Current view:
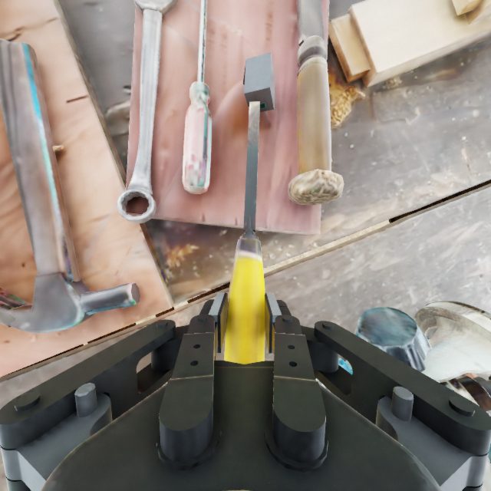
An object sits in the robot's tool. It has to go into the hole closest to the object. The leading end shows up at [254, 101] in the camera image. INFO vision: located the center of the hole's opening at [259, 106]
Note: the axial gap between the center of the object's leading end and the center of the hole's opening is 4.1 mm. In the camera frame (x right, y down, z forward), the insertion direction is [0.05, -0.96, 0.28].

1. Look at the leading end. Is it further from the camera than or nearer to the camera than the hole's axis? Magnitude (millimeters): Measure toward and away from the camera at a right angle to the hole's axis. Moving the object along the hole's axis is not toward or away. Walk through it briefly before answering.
Leading end at [254, 101], hole at [259, 106]
Gap along the axis ≈ 4.1 mm
Pushed straight in, it lands at [254, 98]
Its miss has a component of 8.6 px nearer to the camera
Scale that way ≈ 1.09 px/mm
Offset = 8.6 / 1.09 = 7.9 mm
So: nearer, 7.9 mm
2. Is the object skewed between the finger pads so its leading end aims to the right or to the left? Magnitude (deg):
right, 2°
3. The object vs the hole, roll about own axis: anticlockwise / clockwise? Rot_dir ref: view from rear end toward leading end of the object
clockwise
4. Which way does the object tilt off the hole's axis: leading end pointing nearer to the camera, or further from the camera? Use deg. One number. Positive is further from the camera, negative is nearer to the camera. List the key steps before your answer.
If it were straight, the object would be seen about 40° from end-on
It's seen about 46° from end-on
Its rear end leans 46 - 40 = 6° further from the camera, so its leading end points nearer to the camera
So: -6
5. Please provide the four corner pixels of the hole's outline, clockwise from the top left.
[253, 105], [264, 103], [265, 107], [254, 109]
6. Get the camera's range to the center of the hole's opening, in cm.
22.0 cm
